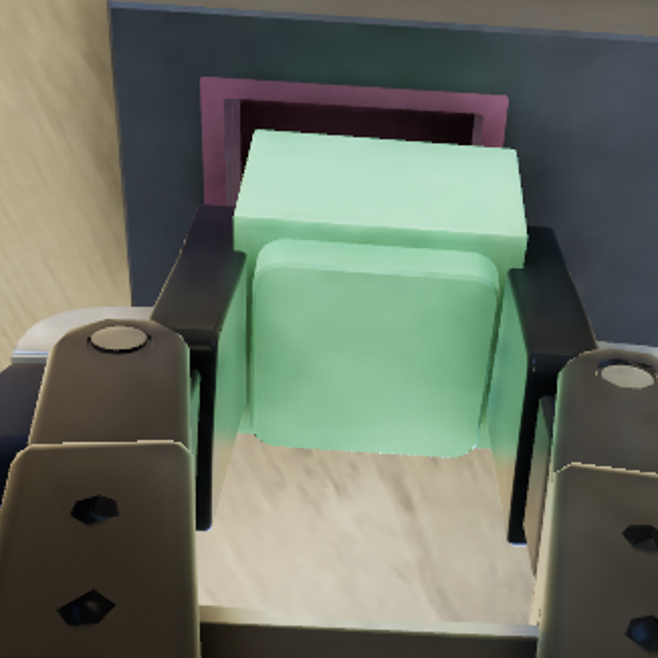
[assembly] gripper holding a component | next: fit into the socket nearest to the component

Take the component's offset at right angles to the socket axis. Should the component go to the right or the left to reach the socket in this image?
The left
